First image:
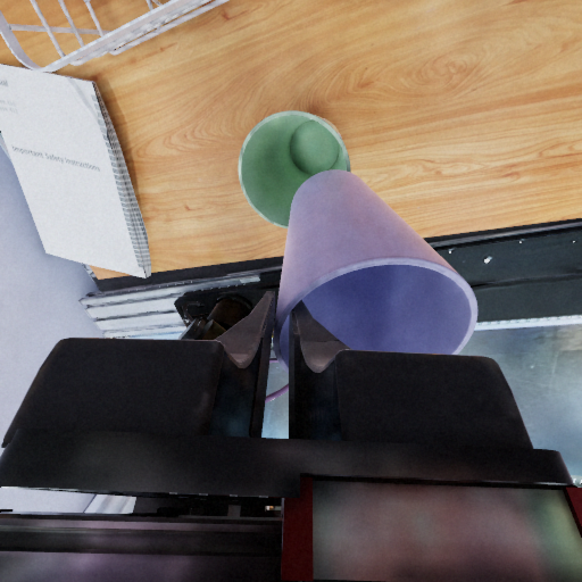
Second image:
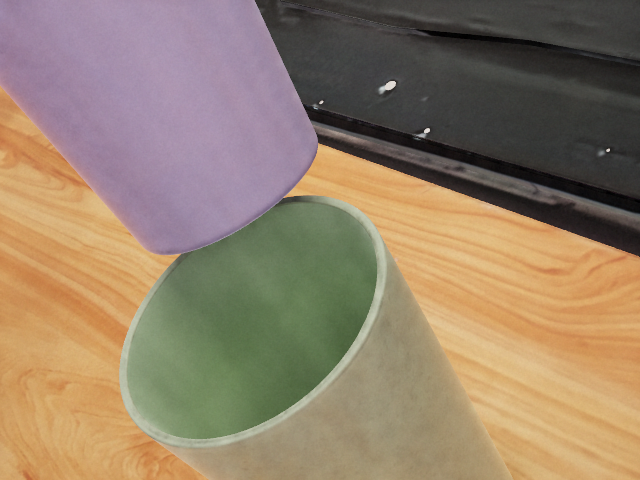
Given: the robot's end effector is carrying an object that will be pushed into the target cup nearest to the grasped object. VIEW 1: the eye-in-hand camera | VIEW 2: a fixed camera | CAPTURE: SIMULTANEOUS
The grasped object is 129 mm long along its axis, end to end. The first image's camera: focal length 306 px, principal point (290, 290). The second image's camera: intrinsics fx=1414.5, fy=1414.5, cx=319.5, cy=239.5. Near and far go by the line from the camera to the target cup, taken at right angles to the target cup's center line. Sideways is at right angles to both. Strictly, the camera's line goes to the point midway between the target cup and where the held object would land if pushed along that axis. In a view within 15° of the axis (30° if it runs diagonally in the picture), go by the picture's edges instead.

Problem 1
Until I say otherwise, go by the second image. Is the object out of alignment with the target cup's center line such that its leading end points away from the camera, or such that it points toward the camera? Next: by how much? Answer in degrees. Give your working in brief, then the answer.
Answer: If it were straight, the object would be seen about 55° from end-on
It's seen about 70° from end-on
Its tail end leans 70 - 55 = 15° away from the camera, so its leading end points toward the camera
So: Toward, 15°
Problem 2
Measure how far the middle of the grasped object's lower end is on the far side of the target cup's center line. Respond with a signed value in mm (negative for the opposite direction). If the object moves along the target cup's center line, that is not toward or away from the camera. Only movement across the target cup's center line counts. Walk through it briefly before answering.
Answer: The second image: leading end at (231, 193), target cup at (247, 313)
The first image: leading end at (330, 209), target cup at (292, 176)
Let g be the gap along the axis, d the offset away from the second image's camera, and s the offset to the right in the second image
s ≈ 18.9 mm
In the second image it looks 29.8 mm out along the axis: 0.78 g + 0.63 d - 0.02 s = 29.8
In the first image it looks -0.6 mm out along the axis: 0.3 g - 0.58 d + 0.76 s = -0.6
Solving: g = 12.6 mm, d = 32.3 mm
So: 32.3
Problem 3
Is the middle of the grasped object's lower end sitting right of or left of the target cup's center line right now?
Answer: Right
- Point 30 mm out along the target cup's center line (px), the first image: (284, 186)
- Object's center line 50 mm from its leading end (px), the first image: (341, 244)
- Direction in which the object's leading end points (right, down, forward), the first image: [-0.04, -0.65, 0.76]
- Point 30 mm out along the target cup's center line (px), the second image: (190, 248)
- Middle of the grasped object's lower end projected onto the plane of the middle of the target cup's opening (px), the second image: (253, 220)
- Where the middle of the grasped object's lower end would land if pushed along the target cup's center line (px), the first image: (332, 204)
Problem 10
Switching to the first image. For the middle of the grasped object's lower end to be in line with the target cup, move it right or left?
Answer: Left
